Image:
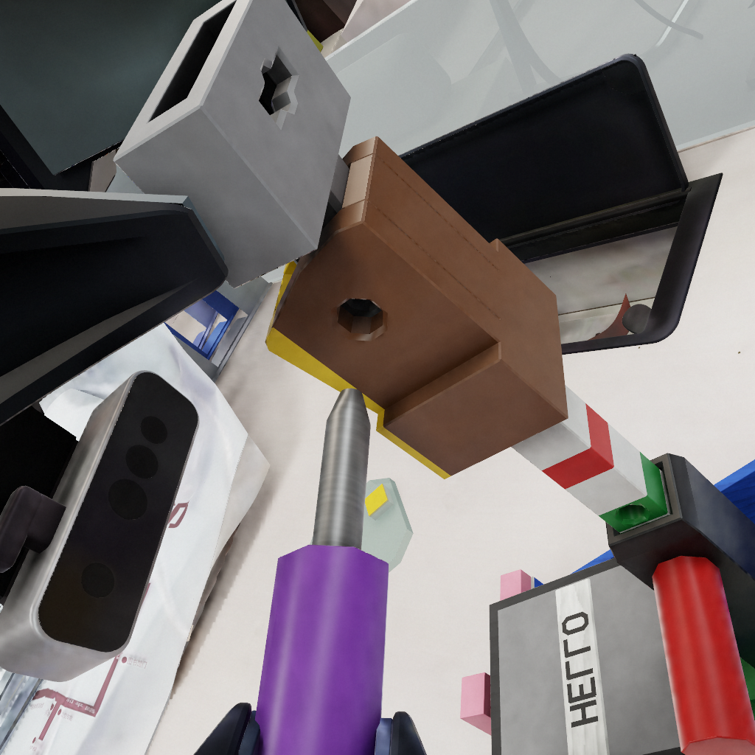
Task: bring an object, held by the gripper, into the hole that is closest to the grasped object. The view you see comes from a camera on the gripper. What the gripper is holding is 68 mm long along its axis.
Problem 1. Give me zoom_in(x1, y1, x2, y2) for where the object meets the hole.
zoom_in(200, 220, 580, 600)
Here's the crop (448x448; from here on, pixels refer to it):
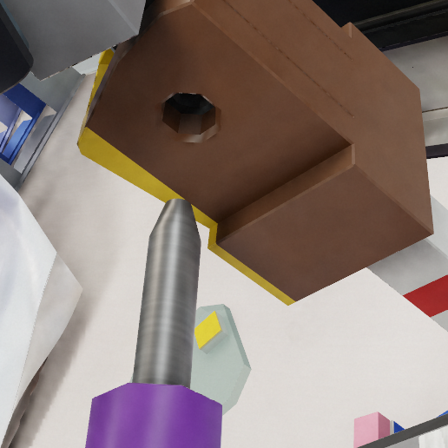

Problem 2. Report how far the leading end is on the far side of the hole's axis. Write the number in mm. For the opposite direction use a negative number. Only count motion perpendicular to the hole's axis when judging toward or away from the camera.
8.8

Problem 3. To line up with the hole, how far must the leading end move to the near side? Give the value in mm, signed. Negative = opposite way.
8.8

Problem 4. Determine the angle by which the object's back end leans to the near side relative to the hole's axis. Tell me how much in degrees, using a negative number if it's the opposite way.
-6
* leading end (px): (178, 204)
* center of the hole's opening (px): (187, 117)
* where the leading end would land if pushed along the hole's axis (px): (184, 163)
